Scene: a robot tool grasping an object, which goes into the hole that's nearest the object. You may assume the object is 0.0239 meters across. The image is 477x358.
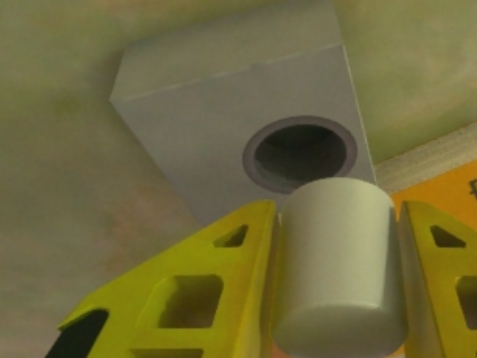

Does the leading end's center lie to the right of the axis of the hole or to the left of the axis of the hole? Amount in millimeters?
right, 7 mm
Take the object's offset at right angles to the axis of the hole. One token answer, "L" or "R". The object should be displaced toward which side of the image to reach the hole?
L
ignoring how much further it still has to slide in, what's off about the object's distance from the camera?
it's too close
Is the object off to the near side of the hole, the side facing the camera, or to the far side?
near
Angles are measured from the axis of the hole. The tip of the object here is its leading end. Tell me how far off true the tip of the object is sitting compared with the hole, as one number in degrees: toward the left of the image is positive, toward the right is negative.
-8°
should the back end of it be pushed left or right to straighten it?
right
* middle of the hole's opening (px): (300, 158)
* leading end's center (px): (338, 215)
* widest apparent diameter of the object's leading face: 114 px
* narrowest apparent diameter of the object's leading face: 71 px
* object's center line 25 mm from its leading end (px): (339, 334)
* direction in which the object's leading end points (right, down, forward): [0.00, -0.66, 0.75]
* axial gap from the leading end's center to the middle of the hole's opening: 30 mm
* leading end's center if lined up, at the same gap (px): (312, 253)
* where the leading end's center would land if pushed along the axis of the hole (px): (321, 120)
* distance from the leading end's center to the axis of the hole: 15 mm
